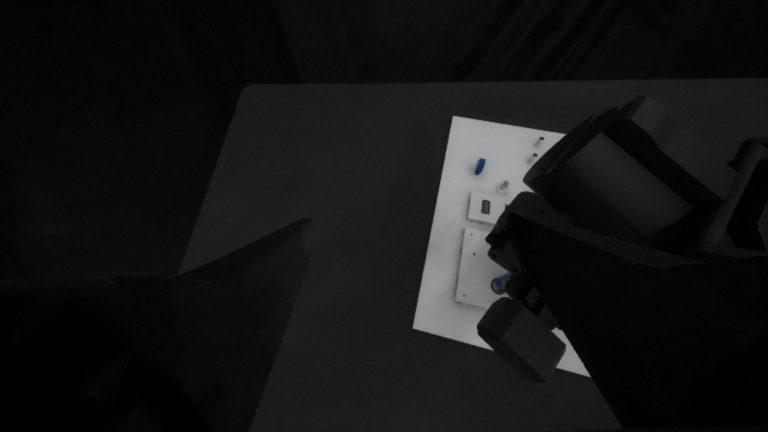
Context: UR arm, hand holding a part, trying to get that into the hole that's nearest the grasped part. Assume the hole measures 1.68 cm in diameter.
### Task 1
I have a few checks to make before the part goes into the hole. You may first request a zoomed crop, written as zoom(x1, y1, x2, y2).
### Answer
zoom(450, 230, 550, 330)
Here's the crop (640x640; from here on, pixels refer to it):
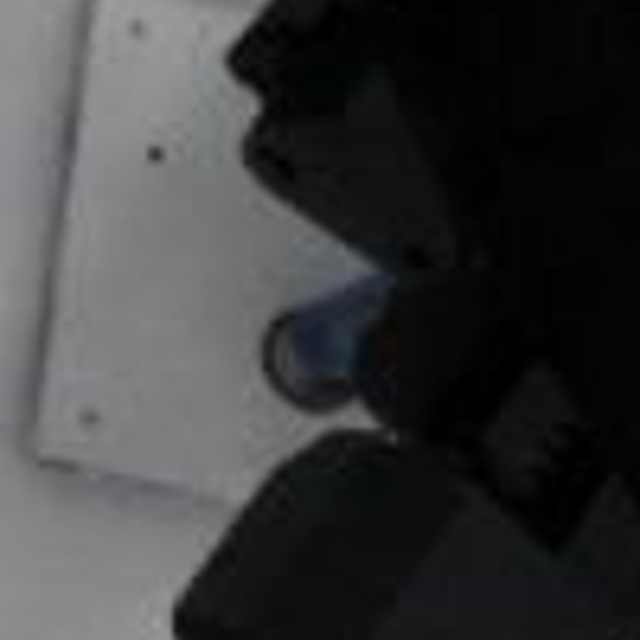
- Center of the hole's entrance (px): x=312, y=360
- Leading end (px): x=327, y=337
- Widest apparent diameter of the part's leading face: 85 px
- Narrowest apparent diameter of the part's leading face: 70 px
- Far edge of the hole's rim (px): x=349, y=347
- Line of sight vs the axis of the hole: 23°
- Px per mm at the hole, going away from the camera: 4.5
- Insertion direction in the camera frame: [0.03, 0.40, 0.92]
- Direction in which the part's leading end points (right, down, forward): [0.04, 0.41, 0.91]
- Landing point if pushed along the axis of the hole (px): x=316, y=341

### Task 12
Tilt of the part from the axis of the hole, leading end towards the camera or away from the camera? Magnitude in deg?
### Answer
Hard to tell from this view: somewhere between 30° towards and 18° away. I'd look again from closer, or from another side.

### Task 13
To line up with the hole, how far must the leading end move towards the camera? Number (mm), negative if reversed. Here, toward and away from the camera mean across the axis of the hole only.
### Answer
2.8

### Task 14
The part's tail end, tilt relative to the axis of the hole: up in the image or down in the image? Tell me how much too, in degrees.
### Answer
Can't tell exactly from this view: somewhere between 12° up and 36° down. A closer look or another angle would help.
